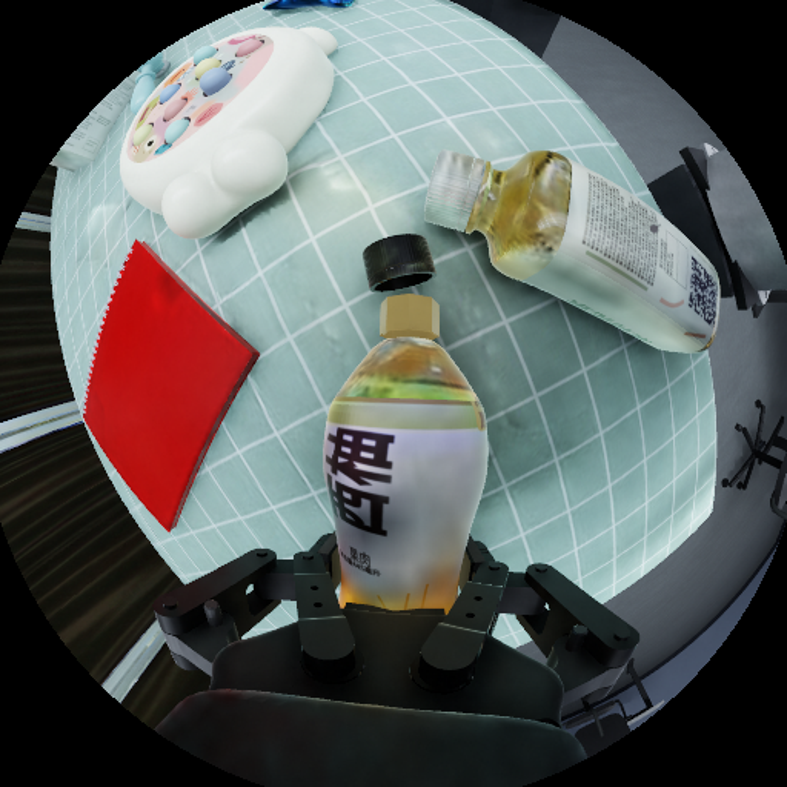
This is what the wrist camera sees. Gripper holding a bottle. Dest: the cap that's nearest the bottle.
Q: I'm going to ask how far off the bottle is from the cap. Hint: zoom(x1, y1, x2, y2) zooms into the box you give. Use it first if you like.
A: zoom(300, 270, 570, 540)
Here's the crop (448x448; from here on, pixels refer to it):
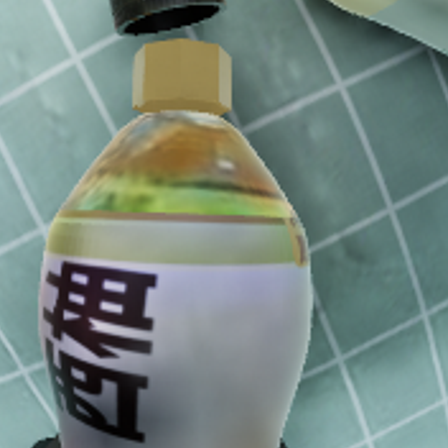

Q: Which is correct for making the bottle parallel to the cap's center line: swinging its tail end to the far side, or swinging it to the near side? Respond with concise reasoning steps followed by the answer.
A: If it were straight, the bottle would be seen about 82° from end-on
It's seen about 70° from end-on
Its tail end leans 82 - 70 = 12° to the near side, so its leading end points to the far side
Answer: Far side

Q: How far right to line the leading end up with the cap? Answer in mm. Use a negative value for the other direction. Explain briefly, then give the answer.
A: Leading end at [182, 56], cap at [171, 20]
Gap along the axis ≈ 10.7 mm
Pushed straight in, it lands at [173, 17]
Its miss has a component of 2.0 px right
Scale that way ≈ 3.74 px/mm
Offset = 2.0 / 3.74 = 0.5 mm
Answer: -0.5

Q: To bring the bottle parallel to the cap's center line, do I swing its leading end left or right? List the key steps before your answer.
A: Leading end at [182, 56]
50 mm back along its center line: [177, 249]
If it were straight, that would be at [223, 238]
The difference has a component of 44.8 px left
At about 3.81 px/mm, that's 44.8 / 3.81 = 11.8 mm
Its tail end leans asin(11.8 / 50) = 14° that way, so its leading end points right
Answer: Left

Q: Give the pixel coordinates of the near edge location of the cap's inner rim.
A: [168, 8]

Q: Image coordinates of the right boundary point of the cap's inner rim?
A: [220, 9]

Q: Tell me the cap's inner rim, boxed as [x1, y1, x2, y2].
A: [123, 4, 219, 34]

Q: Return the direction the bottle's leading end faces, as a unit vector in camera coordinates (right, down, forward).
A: [0.03, -1.00, 0.03]

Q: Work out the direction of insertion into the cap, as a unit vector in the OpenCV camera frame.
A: [-0.23, -0.96, -0.16]

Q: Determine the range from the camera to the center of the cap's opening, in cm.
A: 13.1 cm

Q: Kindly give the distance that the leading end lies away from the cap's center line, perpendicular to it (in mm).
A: 2.7 mm

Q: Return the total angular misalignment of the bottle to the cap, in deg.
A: 18°
